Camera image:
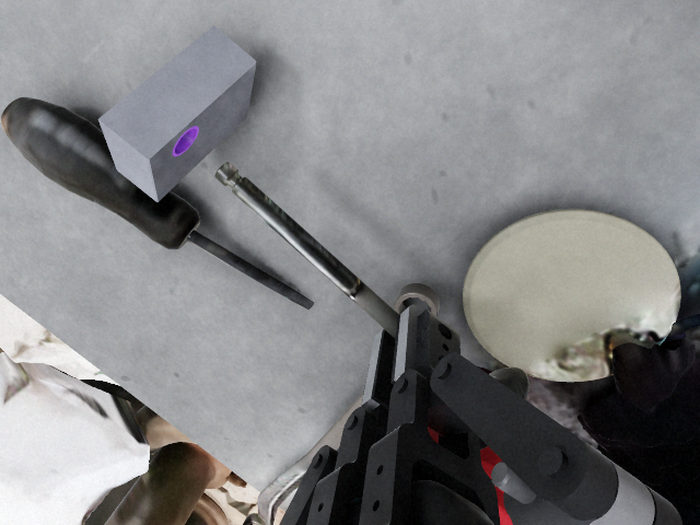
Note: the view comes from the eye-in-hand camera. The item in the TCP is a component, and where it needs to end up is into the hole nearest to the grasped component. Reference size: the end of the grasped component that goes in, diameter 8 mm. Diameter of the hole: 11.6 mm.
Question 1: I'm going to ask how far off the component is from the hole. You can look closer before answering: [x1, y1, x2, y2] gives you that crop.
[130, 90, 310, 270]
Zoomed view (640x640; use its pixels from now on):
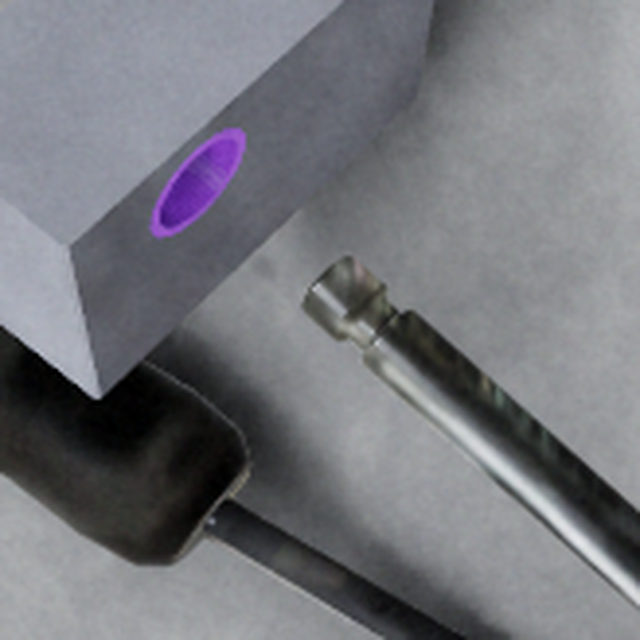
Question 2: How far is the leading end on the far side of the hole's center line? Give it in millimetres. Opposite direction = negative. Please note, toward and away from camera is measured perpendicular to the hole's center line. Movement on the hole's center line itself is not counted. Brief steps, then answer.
Leading end at [326, 282], hole at [198, 183]
Gap along the axis ≈ 16.5 mm
Pushed straight in, it lands at [200, 180]
Its miss has a component of 1.0 px towards the camera
Scale that way ≈ 3.42 px/mm
Offset = 1.0 / 3.42 = 0.3 mm
Answer: -0.3
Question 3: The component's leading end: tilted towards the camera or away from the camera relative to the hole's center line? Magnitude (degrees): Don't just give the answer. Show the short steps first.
If it were straight, the component would be seen about 76° from end-on
It's seen about 75° from end-on
Its back end leans 76 - 75 = 1° towards the camera, so its leading end points away from the camera
Answer: 1° away
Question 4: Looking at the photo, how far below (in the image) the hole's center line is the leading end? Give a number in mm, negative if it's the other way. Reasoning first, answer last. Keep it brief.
Leading end at [326, 282], hole at [198, 183]
Gap along the axis ≈ 16.5 mm
Pushed straight in, it lands at [200, 180]
Its miss has a component of 3.5 px up in the image
Scale that way ≈ 9.63 px/mm
Offset = 3.5 / 9.63 = 0.4 mm
Answer: -0.4
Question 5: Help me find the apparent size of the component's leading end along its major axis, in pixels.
77
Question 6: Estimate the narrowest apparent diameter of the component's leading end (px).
21
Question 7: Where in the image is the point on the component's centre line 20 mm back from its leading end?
[471, 411]
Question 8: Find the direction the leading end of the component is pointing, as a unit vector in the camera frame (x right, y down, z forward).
[-0.74, -0.67, -0.05]
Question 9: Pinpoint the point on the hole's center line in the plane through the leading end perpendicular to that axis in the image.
[325, 285]
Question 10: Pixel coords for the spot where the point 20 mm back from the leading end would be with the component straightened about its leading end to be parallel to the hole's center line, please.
[477, 404]
